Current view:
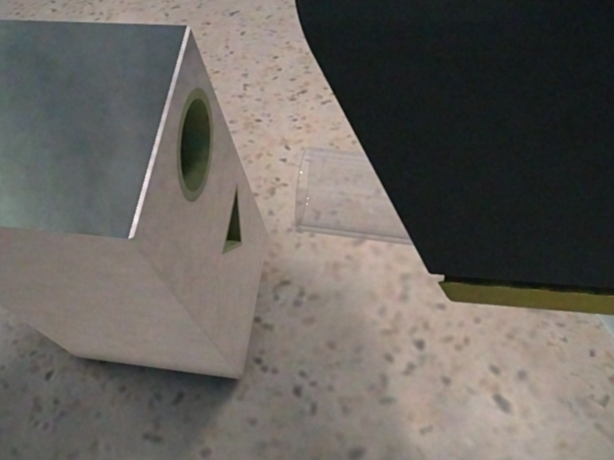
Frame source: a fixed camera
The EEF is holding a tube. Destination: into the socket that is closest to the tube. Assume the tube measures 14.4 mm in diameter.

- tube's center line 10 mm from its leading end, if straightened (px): [361, 193]
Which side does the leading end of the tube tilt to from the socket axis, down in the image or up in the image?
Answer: up
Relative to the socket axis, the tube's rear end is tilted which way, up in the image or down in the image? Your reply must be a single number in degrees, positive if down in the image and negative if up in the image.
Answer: 2
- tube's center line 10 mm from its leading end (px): [361, 195]
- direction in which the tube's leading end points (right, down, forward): [-0.98, -0.11, 0.18]
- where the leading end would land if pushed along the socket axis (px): [181, 179]
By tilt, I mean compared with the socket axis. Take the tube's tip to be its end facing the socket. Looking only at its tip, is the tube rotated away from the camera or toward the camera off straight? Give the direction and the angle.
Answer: Toward the camera, 2°
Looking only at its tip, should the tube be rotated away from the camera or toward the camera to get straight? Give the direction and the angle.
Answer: Away from the camera, 2°
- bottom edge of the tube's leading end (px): [297, 230]
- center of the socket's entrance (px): [196, 145]
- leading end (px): [302, 188]
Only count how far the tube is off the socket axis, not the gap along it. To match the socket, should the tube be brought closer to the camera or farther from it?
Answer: Farther
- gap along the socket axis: 22 mm
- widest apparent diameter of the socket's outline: 94 px
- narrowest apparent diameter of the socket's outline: 29 px
